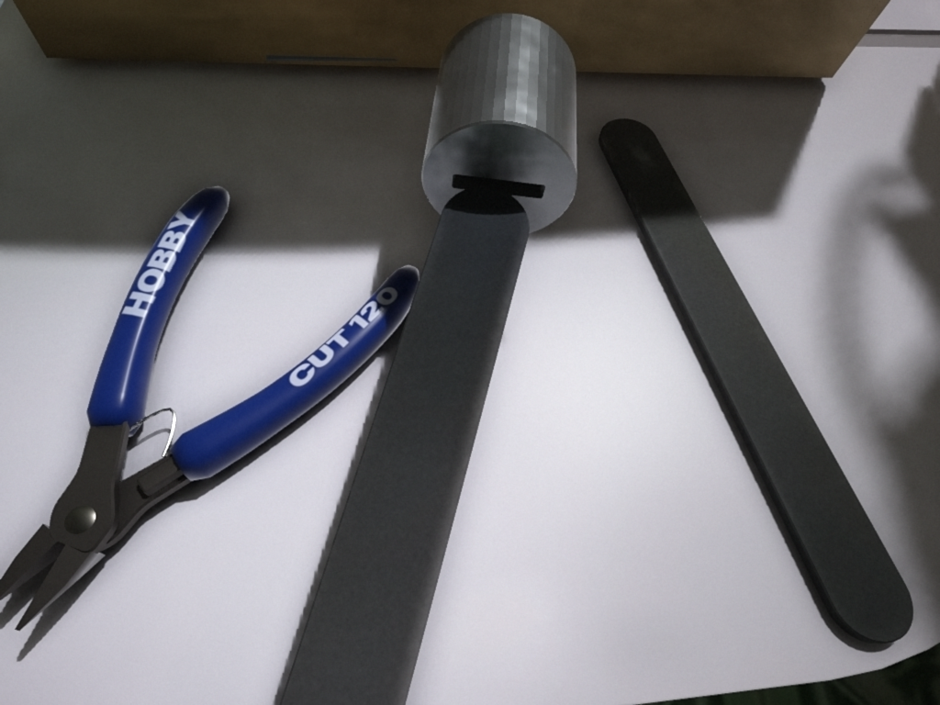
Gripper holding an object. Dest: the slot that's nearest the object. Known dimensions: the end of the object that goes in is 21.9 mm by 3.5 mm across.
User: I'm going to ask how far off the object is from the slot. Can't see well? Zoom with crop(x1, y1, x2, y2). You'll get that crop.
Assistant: crop(300, 60, 660, 420)
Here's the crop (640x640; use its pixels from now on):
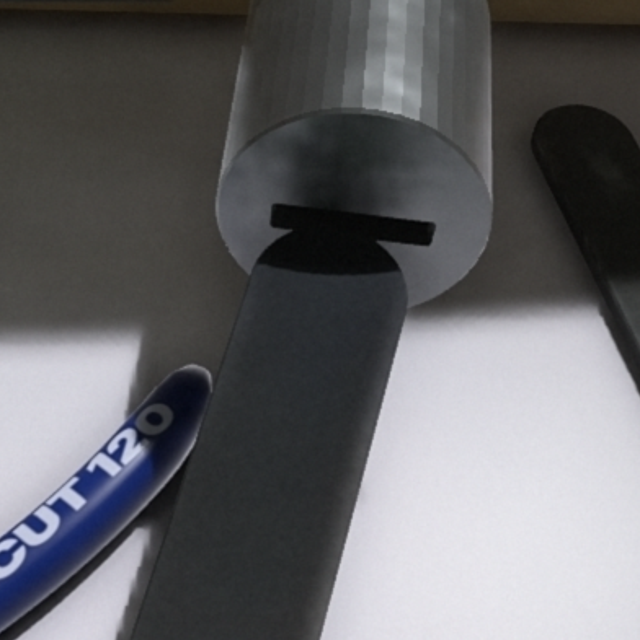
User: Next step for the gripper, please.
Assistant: Tilt the object's tail end 10.0° to the right and 8.8° toward the viewer, pivoting on its leading end. Move the object 0.7 mm to the right and 0.5 mm toward the viewer. Then guide it straight in.
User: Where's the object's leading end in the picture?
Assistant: (346, 234)
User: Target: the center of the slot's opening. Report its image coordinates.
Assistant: (352, 225)
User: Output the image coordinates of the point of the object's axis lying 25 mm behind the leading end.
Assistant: (301, 386)
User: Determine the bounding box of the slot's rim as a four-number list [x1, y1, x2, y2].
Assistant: [269, 202, 437, 247]
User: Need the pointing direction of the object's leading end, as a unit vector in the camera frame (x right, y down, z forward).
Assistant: [0.26, -0.90, 0.34]
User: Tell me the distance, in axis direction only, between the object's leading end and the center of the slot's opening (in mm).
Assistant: 1.3 mm
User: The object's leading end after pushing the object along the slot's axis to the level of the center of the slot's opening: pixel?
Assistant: (347, 227)
